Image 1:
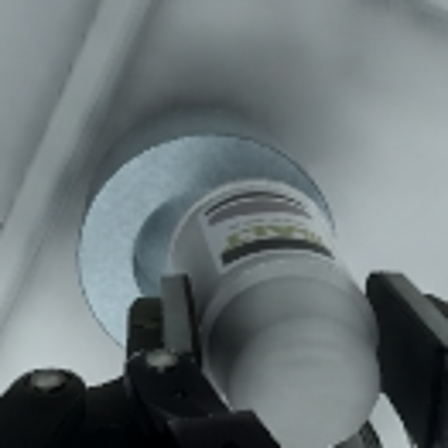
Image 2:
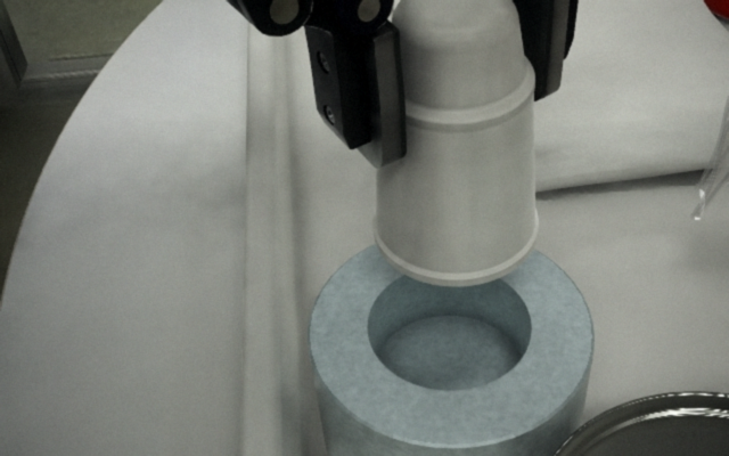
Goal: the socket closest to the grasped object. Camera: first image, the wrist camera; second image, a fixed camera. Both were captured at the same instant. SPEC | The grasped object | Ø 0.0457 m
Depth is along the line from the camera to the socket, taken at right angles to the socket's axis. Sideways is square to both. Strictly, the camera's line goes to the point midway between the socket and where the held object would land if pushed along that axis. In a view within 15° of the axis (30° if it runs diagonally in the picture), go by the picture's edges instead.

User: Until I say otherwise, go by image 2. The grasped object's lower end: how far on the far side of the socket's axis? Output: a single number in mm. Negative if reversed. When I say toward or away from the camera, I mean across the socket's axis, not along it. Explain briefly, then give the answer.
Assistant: Image 2: leading end at [454, 227], socket at [448, 323]
Image 1: leading end at [250, 257], socket at [206, 260]
Let g be the gap along the axis, d the offset away from image 2's camera, and s the offset to the right in image 2
s ≈ 1.8 mm
In image 2 it looks 26.7 mm out along the axis: 0.65 g + 0.76 d = 26.7
In image 1 it looks 2.2 mm out along the axis: 0.38 g - 0.6 d + 0.71 s = 2.2
Solving: g = 24.6 mm, d = 14.1 mm
=> 14.1

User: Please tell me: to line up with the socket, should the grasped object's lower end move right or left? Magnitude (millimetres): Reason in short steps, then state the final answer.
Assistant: Leading end at [454, 227], socket at [448, 323]
Gap along the axis ≈ 24.7 mm
Pushed straight in, it lands at [454, 287]
Its miss has a component of 6.3 px right
Scale that way ≈ 3.43 px/mm
Offset = 6.3 / 3.43 = 1.8 mm
=> 1.8 mm left
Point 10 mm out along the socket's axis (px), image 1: [209, 272]
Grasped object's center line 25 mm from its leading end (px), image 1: [265, 295]
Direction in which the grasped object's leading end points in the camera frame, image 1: [0.03, -0.30, 0.95]
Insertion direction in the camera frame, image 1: [0.03, -0.29, 0.96]
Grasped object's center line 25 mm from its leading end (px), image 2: [454, 157]
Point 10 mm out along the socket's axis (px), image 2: [448, 300]
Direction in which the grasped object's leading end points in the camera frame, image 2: [0.07, 0.72, 0.69]
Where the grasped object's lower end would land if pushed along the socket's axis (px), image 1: [237, 228]

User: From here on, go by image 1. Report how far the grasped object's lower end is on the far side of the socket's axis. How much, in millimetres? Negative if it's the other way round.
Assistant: -6.8

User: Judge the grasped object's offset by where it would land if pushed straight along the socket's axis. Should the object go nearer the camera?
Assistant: No
